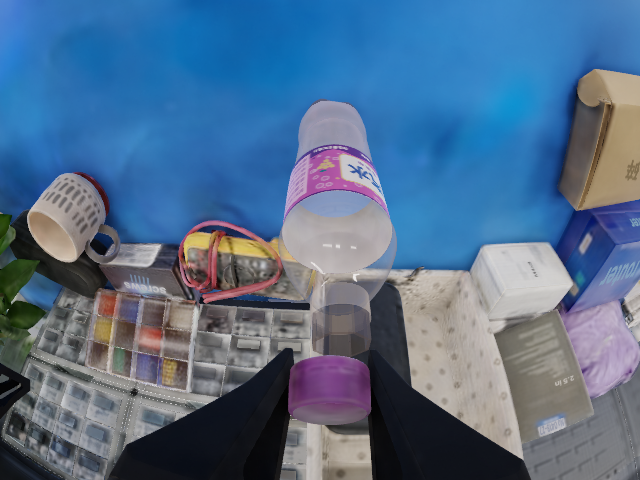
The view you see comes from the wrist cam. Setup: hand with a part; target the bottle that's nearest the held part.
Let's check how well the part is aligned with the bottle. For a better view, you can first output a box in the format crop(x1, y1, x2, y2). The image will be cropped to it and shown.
crop(220, 270, 390, 440)
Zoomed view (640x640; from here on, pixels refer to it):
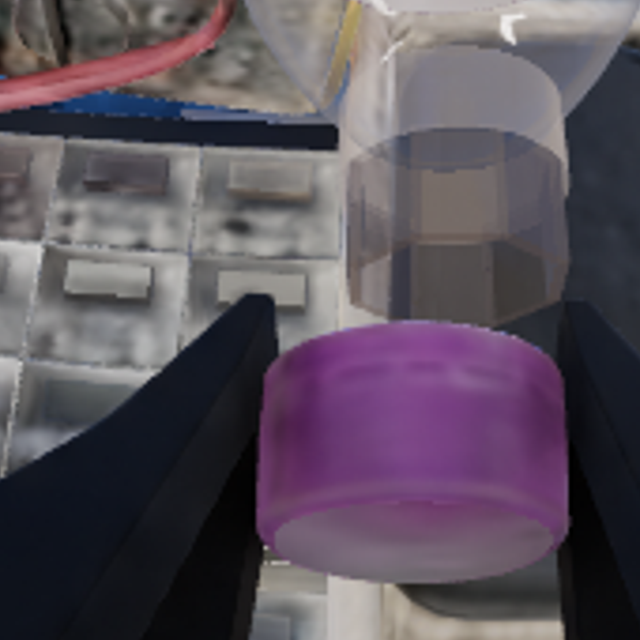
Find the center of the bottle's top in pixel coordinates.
(456, 285)
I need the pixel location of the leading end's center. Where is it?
(413, 391)
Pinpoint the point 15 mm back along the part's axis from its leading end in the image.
(412, 528)
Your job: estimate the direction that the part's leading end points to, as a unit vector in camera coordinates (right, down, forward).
[0.02, -0.62, 0.79]
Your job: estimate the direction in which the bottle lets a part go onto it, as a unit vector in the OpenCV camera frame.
[0.01, -0.69, 0.72]
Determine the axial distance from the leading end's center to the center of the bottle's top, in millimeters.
12.0 mm
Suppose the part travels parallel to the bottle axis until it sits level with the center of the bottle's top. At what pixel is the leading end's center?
(412, 286)
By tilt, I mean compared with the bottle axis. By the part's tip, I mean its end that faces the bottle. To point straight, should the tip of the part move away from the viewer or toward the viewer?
toward
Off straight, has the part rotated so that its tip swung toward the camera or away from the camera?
Away from the camera
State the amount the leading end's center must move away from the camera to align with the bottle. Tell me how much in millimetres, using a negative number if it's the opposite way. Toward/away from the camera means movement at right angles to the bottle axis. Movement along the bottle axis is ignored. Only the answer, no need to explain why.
-0.1
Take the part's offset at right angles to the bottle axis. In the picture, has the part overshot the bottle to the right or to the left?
It has overshot to the left.
